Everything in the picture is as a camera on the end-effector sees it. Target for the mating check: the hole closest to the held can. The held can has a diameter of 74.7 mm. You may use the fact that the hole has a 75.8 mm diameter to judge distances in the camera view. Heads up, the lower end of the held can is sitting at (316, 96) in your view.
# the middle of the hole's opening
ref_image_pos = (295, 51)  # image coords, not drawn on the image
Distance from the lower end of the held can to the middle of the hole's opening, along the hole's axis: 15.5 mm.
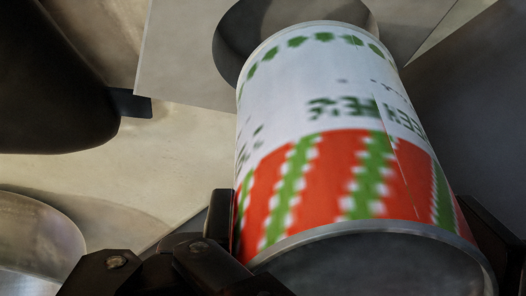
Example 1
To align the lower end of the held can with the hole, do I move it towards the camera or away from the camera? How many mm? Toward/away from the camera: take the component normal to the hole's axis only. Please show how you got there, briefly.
Leading end at (316, 96), hole at (295, 51)
Gap along the axis ≈ 15.5 mm
Pushed straight in, it lands at (314, 71)
Its miss has a component of 21.8 px away from the camera
Scale that way ≈ 1.51 px/mm
Offset = 21.8 / 1.51 = 14.4 mm
Answer: 14.4 mm towards

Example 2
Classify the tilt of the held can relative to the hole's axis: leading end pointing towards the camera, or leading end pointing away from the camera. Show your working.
If it were straight, the held can would be seen about 50° from end-on
It's seen about 33° from end-on
Its back end leans 50 - 33 = 17° towards the camera, so its leading end points away from the camera
Answer: Away

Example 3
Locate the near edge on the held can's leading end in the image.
(309, 20)

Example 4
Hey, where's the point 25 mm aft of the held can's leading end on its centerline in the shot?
(323, 128)

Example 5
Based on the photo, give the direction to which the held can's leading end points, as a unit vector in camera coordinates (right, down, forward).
[-0.01, -0.63, 0.78]

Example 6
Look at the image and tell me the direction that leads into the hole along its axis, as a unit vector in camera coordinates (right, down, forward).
[-0.02, -0.82, 0.57]

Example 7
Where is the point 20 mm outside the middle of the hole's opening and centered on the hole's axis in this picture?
(297, 84)
